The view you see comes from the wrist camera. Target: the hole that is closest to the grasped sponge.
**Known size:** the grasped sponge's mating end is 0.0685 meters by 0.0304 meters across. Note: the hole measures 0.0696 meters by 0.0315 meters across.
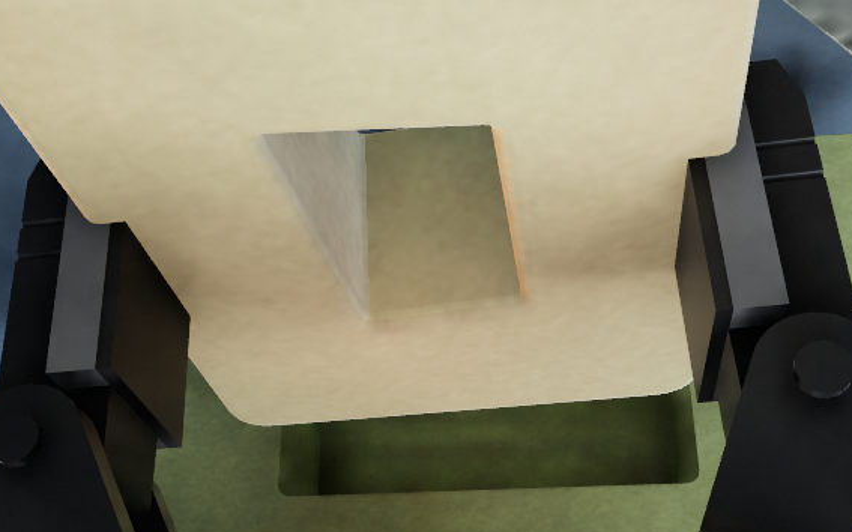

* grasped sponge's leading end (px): (457, 322)
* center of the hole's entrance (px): (482, 401)
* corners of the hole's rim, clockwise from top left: (287, 328), (681, 308), (700, 482), (277, 496)
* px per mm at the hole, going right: 5.9
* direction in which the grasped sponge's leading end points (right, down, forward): [0.11, 0.46, 0.88]
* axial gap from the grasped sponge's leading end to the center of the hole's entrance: 24.6 mm
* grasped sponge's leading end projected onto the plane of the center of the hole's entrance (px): (470, 385)
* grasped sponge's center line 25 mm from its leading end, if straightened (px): (440, 240)
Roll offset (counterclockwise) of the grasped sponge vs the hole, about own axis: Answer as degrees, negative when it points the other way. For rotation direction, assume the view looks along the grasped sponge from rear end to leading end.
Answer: 2.8
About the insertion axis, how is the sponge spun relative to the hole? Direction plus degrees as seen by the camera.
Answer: CCW 2.8°
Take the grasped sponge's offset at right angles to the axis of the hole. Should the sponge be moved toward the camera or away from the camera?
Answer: toward the camera
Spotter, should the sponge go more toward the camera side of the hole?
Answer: Yes
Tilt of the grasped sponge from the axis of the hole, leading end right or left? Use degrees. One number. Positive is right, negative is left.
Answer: -0.8
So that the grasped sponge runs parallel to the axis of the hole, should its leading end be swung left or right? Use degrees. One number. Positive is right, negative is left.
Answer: 0.8
